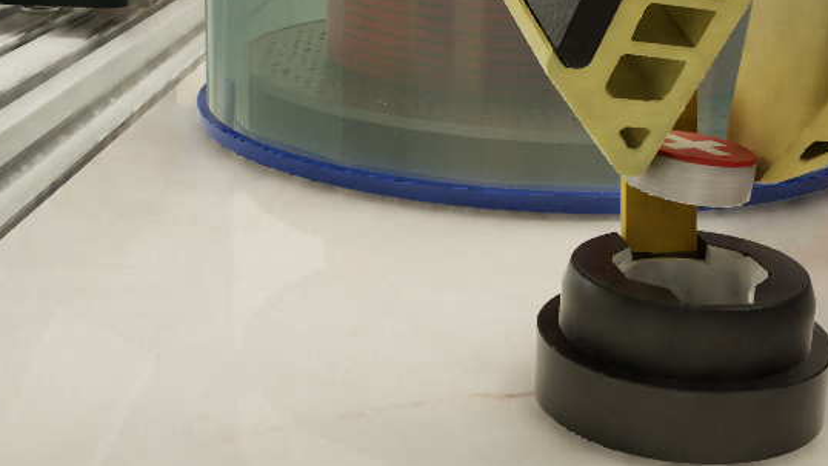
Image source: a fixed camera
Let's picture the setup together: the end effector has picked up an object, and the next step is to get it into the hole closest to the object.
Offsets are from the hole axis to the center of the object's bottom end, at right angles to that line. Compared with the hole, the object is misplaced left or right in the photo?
Left
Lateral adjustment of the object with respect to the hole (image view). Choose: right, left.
Right
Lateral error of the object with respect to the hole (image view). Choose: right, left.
Left
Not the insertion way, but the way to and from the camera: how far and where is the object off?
4 mm too far from the camera
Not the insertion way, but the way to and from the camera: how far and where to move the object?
4 mm closer to the camera
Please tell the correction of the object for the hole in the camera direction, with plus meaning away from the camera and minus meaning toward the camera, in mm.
-4 mm
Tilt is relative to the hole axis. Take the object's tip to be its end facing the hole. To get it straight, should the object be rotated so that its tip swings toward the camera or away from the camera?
Away from the camera
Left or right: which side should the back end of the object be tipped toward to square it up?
Left
